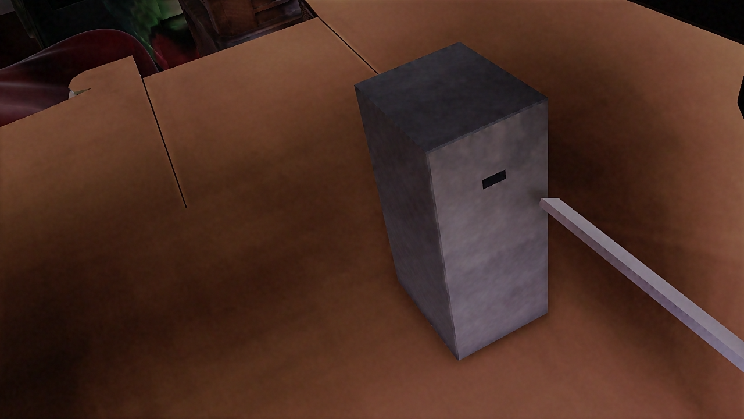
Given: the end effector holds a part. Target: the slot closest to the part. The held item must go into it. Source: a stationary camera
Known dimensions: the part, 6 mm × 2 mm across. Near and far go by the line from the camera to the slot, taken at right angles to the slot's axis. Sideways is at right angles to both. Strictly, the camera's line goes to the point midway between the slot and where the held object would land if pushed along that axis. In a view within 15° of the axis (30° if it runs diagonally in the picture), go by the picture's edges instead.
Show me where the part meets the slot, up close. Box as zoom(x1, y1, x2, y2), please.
zoom(440, 120, 640, 320)
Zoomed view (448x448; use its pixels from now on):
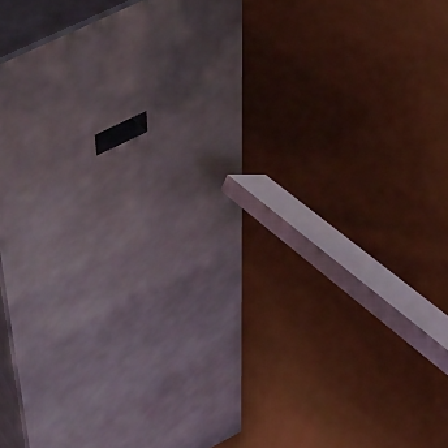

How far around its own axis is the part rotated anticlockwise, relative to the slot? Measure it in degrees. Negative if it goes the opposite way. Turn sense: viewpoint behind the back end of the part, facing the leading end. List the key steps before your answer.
Across its leading end, its midline runs from (239, 190) to (246, 174)
Matched to the slot, that would run from (242, 189) to (243, 175)
So it's rolled about 29° clockwise
Final answer: -29

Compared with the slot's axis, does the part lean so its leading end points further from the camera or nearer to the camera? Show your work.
If it were straight, the part would be seen about 54° from end-on
It's seen about 55° from end-on
Its back end leans 55 - 54 = 1° further from the camera, so its leading end points nearer to the camera
Final answer: nearer

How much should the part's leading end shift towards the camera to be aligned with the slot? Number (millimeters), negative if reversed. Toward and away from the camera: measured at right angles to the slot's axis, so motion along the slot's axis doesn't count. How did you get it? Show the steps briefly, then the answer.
Leading end at (242, 182), slot at (121, 133)
Gap along the axis ≈ 15.6 mm
Pushed straight in, it lands at (159, 113)
Its miss has a component of 15.8 px further from the camera
Scale that way ≈ 5.6 px/mm
Offset = 15.8 / 5.6 = 2.8 mm
Final answer: 2.8

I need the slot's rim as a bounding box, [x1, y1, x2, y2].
[94, 110, 147, 155]

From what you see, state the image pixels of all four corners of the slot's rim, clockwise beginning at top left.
(94, 134), (146, 110), (147, 131), (96, 155)

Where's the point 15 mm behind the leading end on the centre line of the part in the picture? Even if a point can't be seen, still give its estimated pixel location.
(338, 258)

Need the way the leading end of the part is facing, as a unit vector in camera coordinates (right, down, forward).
[-0.46, -0.53, 0.71]

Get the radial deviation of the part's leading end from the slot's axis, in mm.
5.4
